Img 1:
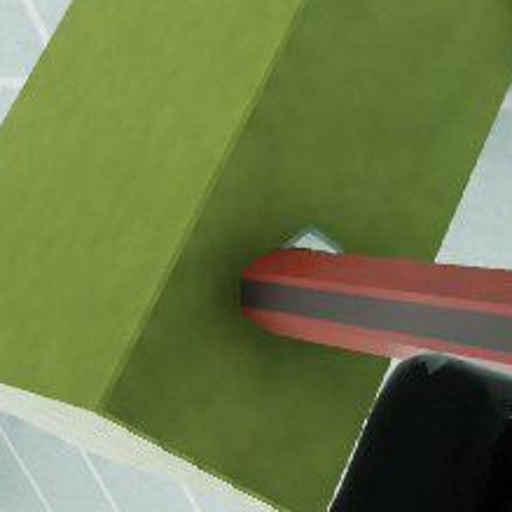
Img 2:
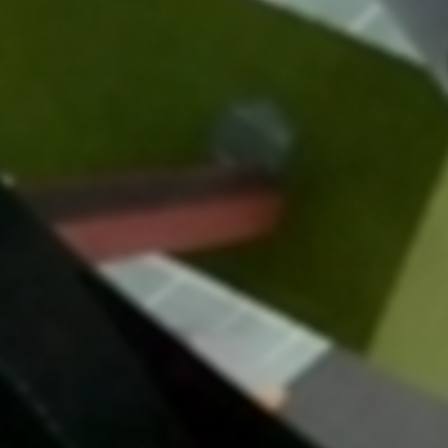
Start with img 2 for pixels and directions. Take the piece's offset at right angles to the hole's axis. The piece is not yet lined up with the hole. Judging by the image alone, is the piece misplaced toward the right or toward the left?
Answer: Toward the right
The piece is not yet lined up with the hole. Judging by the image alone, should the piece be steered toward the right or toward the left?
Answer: Toward the left
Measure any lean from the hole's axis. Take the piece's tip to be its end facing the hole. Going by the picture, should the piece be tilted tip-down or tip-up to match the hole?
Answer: tip-down
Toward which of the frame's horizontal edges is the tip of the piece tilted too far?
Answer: Toward the top edge
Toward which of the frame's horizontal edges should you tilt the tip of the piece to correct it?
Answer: Toward the bottom edge
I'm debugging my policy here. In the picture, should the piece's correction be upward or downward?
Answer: Upward
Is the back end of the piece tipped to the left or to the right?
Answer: left
